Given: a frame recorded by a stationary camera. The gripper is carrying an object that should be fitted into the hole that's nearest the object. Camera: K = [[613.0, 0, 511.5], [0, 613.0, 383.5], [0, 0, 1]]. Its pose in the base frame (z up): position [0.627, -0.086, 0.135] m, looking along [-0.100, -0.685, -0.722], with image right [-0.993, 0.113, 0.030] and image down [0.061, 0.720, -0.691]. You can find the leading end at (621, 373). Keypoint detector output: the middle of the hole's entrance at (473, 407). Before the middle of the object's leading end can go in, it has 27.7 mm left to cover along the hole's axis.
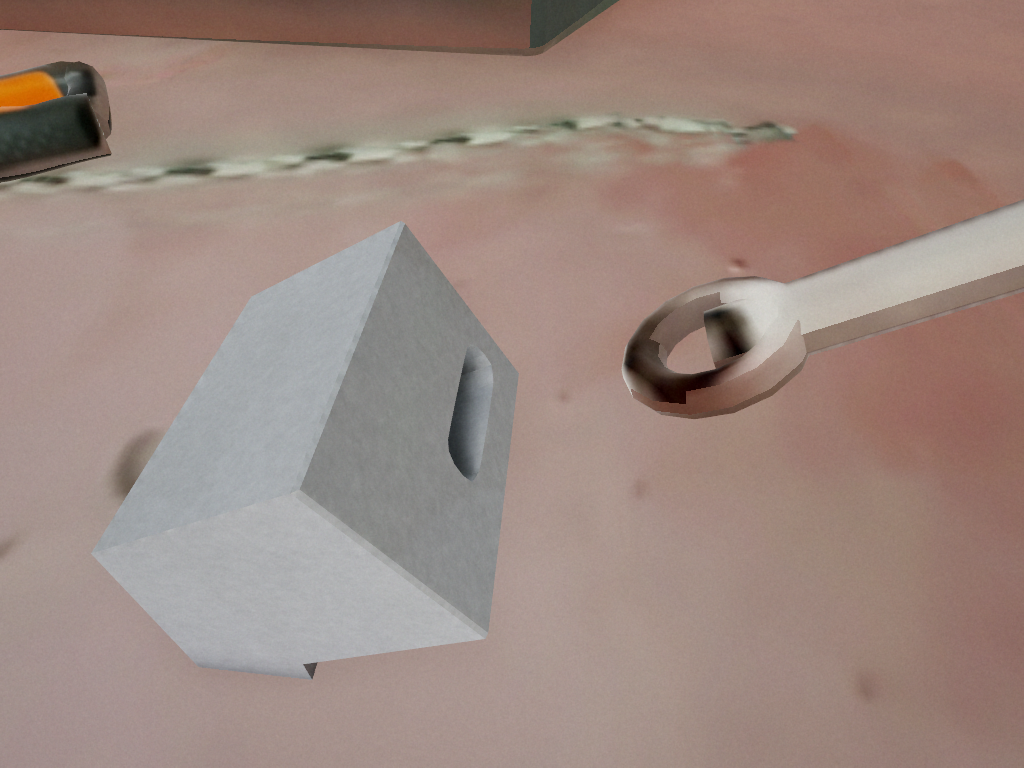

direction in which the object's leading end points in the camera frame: [-0.87, 0.29, 0.40]
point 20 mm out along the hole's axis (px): (572, 374)
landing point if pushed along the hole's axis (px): (480, 418)
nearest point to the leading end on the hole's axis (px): (615, 360)
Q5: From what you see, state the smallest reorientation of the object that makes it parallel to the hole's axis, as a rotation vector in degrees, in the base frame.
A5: [0, 0, 0]
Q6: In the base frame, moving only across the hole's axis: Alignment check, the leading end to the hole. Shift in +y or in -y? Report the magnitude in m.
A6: -y, 0.0007 m
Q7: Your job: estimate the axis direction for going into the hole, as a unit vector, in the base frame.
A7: [0.83, -0.17, -0.52]
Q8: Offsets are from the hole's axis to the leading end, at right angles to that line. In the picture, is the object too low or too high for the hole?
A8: It's too low in the picture.
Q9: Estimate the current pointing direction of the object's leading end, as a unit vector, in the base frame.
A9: [0.84, -0.17, -0.52]
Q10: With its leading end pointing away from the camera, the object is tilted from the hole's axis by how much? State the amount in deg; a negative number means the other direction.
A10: -1
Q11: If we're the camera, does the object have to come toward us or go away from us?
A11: toward us
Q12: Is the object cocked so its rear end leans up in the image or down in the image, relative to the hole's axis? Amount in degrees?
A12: 0°
